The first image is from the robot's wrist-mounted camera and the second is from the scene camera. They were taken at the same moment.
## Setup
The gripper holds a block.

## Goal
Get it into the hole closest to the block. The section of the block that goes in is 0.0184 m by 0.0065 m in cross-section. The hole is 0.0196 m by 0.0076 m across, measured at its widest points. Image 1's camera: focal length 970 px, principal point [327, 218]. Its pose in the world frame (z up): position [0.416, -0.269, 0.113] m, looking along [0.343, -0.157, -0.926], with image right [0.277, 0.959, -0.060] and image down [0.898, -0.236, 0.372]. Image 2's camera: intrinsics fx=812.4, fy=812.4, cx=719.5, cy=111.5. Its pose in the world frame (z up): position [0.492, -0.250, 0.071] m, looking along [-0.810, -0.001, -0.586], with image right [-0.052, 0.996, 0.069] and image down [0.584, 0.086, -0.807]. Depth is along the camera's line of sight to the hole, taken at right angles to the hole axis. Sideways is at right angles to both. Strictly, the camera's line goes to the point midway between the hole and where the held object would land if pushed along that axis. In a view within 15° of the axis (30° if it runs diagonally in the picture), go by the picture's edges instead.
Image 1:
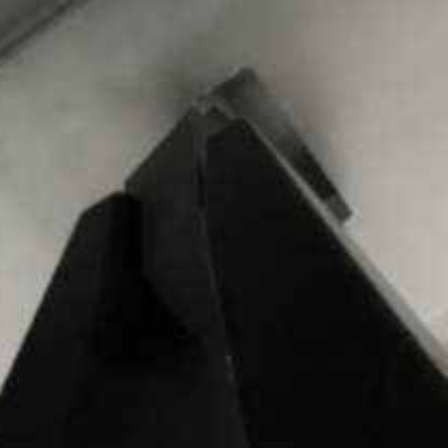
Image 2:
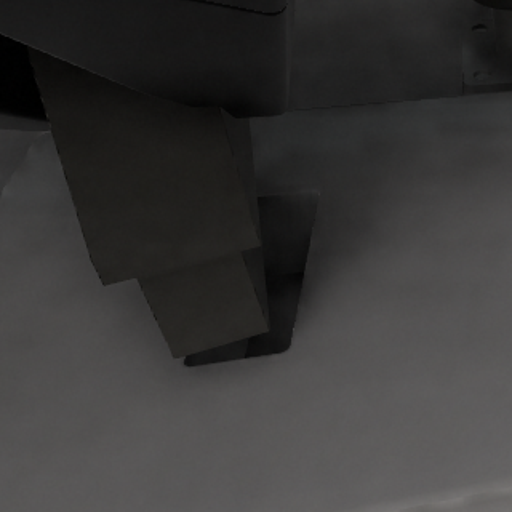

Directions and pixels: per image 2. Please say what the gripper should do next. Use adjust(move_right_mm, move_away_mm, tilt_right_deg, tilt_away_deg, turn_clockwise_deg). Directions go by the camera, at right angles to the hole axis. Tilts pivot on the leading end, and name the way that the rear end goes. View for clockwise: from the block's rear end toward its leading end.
adjust(2.6, 0.2, -1, -3, 13)
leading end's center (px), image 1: [259, 186]
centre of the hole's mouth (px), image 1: [273, 160]
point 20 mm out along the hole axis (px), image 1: [247, 233]
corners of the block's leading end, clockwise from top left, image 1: [214, 104], [344, 223], [303, 264], [174, 148]
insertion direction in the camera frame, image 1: [0.06, -0.37, 0.93]
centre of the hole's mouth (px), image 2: [258, 267]
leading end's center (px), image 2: [219, 267]
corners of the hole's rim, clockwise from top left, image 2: [234, 198], [319, 189], [288, 350], [181, 366]
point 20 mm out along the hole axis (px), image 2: [187, 78]
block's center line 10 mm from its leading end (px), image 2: [184, 173]
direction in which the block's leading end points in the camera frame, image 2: [-0.06, 0.84, 0.55]
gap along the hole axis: 1.8 mm
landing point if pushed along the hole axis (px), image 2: [226, 281]
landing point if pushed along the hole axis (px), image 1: [262, 180]
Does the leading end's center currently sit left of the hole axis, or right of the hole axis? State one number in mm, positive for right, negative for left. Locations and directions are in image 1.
-0.4
